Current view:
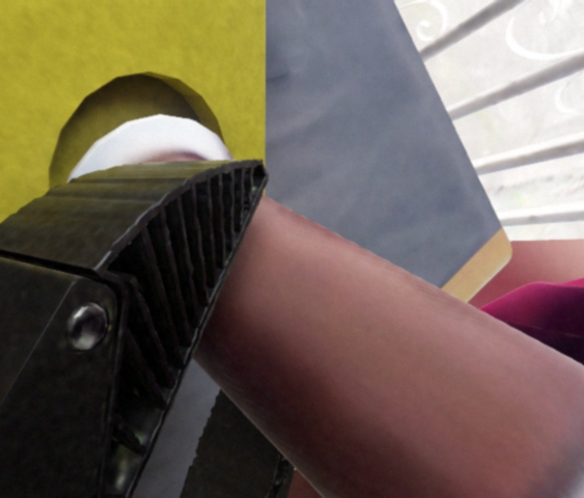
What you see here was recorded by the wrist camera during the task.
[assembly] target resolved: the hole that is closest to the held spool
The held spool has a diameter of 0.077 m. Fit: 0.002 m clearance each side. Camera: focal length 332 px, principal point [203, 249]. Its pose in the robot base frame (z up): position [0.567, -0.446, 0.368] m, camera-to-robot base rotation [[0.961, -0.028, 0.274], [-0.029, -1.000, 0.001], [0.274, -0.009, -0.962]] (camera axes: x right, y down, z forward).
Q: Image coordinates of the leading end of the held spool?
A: [158, 219]

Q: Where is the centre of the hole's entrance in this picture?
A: [154, 187]

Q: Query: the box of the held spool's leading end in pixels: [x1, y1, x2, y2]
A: [56, 114, 233, 301]

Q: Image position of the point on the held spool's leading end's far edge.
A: [218, 244]

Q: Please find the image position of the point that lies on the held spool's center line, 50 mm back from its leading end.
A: [243, 284]

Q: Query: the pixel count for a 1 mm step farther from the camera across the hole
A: 2.1

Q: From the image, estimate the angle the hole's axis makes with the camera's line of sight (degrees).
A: 36 degrees

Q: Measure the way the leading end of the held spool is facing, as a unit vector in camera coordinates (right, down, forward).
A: [-0.59, -0.45, 0.67]

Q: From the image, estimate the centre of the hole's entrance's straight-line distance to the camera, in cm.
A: 13.7 cm

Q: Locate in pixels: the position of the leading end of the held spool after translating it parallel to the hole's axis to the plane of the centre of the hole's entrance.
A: [149, 214]

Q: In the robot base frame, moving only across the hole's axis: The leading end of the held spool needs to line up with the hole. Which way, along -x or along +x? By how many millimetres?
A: +x, 2.1 mm

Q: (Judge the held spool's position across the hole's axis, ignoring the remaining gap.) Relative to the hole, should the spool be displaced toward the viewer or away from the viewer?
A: Toward the viewer

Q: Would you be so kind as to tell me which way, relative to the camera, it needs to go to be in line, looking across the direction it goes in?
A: Toward the camera

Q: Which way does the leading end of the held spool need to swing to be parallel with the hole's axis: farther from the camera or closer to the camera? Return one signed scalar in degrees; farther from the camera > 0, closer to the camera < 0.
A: -1

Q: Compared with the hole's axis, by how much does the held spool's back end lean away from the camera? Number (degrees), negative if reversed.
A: -1

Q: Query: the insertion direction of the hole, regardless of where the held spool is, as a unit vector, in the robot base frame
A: [-0.44, 0.37, -0.82]

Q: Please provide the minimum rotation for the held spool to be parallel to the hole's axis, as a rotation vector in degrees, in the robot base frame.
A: [-5, 3, 4]

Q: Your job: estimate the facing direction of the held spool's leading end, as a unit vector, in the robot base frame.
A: [-0.37, 0.46, -0.80]
